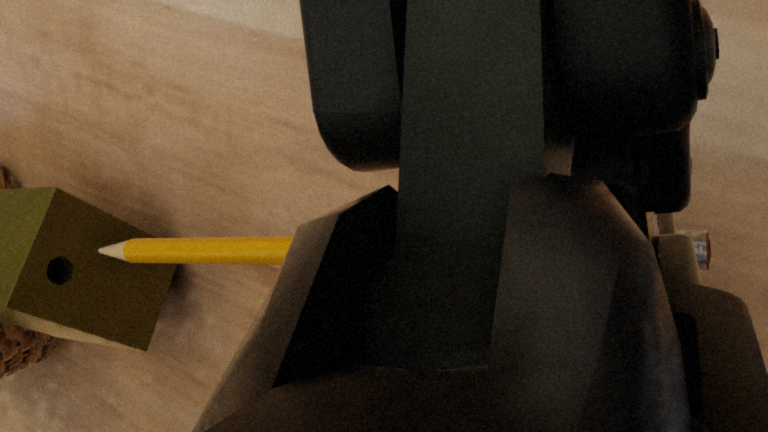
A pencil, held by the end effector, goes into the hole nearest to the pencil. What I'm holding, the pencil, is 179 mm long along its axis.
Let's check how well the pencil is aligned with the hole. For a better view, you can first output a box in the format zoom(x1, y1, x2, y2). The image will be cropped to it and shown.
zoom(10, 160, 190, 340)
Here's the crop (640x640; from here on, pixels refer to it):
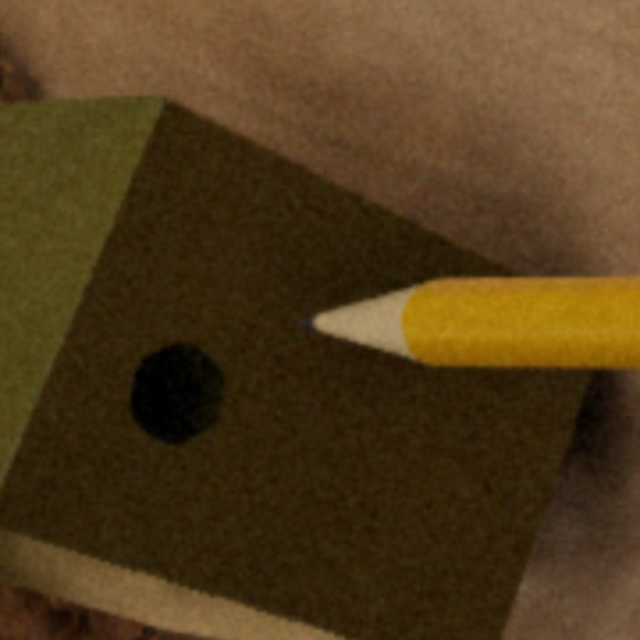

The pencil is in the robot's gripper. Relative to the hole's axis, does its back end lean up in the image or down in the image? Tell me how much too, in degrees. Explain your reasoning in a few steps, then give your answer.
Leading end at (299, 322)
30 mm back along its center line: (532, 322)
If it were straight, that would be at (515, 330)
The difference has a component of 9.3 px up in the image
At about 11.94 px/mm, that's 9.3 / 11.94 = 0.8 mm
Its back end leans asin(0.8 / 30) = 2° that way, so its leading end points down in the image
Answer: up, 2 degrees

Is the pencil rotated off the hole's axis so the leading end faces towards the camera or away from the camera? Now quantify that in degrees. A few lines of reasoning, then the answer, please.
Leading end at (299, 322)
30 mm back along its center line: (532, 322)
If it were straight, that would be at (515, 330)
The difference has a component of 17.6 px away from the camera
At about 9.87 px/mm, that's 17.6 / 9.87 = 1.8 mm
Its back end leans asin(1.8 / 30) = 3° that way, so its leading end points towards the camera
Answer: towards, 3 degrees

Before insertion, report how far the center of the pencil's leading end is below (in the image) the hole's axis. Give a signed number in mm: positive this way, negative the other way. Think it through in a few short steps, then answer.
Leading end at (299, 322), hole at (177, 393)
Gap along the axis ≈ 9.4 mm
Pushed straight in, it lands at (239, 320)
Its miss has a component of 76.3 px up in the image
Scale that way ≈ 10.96 px/mm
Offset = 76.3 / 10.96 = 7.0 mm
Answer: -7.0

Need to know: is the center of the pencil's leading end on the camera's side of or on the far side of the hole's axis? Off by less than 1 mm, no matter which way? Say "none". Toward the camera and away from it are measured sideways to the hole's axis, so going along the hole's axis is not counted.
far side
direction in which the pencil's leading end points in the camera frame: [-0.87, 0.03, 0.49]
